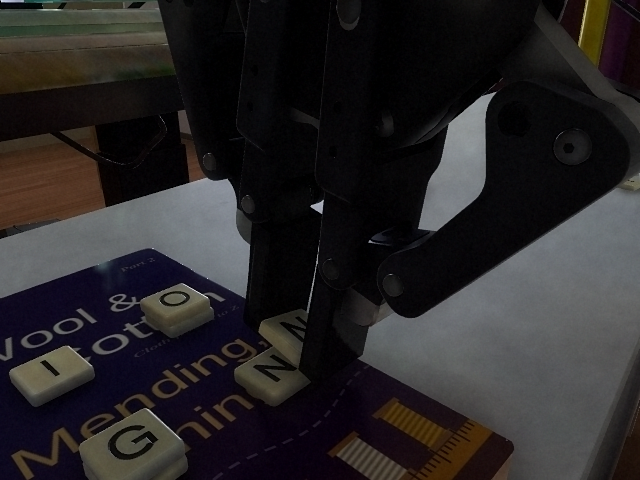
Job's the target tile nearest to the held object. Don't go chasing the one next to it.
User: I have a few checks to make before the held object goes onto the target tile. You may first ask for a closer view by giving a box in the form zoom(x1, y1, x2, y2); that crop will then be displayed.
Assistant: zoom(180, 230, 420, 470)
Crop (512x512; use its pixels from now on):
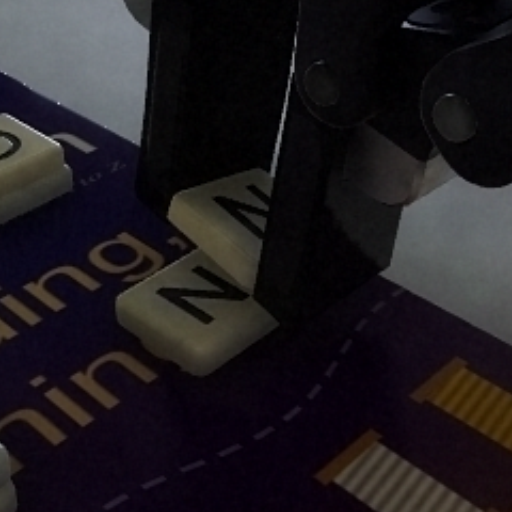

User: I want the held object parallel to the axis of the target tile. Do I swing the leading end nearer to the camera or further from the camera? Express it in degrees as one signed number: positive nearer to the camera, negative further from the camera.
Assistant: 2

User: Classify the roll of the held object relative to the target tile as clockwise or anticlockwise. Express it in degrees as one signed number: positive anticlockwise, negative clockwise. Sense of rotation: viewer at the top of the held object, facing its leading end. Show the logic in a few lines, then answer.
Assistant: Across its leading end, its midline runs from (208, 199) to (294, 272)
Matched to the target tile, that would run from (208, 199) to (295, 272)
So it's rolled about 1° clockwise
So: -1

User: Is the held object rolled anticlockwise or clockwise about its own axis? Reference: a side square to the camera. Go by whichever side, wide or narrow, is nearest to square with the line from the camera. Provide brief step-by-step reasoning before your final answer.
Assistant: Across its leading end, its midline runs from (208, 199) to (294, 272)
Square to the camera, that would run from (189, 215) to (311, 254)
So it's rolled about 36° clockwise
So: Clockwise

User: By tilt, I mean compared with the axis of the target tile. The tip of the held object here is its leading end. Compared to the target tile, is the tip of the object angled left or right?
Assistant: Left.

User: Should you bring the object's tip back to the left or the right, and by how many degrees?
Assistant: The right, 16°

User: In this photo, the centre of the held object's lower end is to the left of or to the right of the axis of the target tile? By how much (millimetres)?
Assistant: Right, 7.3 mm

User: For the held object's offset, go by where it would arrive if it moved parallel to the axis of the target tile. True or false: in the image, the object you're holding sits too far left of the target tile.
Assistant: False

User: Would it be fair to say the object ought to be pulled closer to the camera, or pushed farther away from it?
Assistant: pulled

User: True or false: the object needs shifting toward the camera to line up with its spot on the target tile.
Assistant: True

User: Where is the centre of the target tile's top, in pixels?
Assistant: (203, 293)

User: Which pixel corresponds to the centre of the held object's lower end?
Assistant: (250, 234)

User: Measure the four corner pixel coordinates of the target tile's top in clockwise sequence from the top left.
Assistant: (109, 296), (206, 239), (296, 290), (199, 356)

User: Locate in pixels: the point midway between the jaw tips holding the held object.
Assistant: (259, 228)

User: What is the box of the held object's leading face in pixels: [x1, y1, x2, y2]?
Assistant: [161, 185, 336, 292]

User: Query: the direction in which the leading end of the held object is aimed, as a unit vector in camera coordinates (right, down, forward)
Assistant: [-0.27, 0.88, 0.40]

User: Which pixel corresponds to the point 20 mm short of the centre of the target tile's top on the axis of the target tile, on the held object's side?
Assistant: (197, 176)

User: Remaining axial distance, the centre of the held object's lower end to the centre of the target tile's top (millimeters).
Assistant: 5.4 mm

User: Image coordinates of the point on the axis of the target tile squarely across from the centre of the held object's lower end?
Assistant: (201, 263)

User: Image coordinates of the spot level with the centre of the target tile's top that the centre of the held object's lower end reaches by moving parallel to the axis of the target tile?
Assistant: (251, 264)

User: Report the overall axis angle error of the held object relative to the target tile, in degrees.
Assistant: 16°
